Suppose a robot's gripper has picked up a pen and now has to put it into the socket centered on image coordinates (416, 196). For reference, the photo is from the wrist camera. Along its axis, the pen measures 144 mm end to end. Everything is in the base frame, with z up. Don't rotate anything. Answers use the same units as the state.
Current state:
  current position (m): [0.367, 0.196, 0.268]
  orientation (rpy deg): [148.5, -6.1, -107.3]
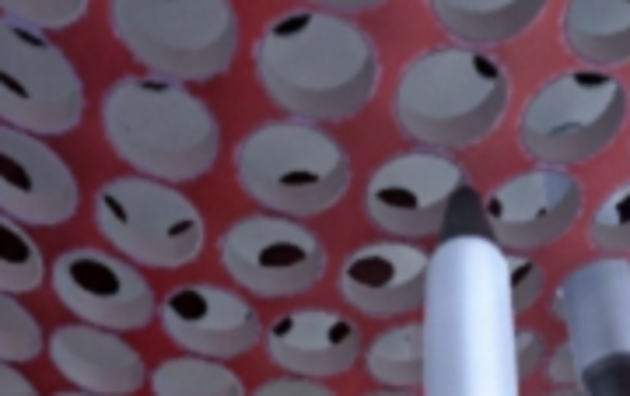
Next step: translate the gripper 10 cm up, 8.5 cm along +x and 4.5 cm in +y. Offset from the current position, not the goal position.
[0.085, 0.045, 0.100]

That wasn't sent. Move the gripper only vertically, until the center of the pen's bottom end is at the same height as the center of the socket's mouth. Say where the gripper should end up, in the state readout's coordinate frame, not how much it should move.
[0.367, 0.196, 0.265]
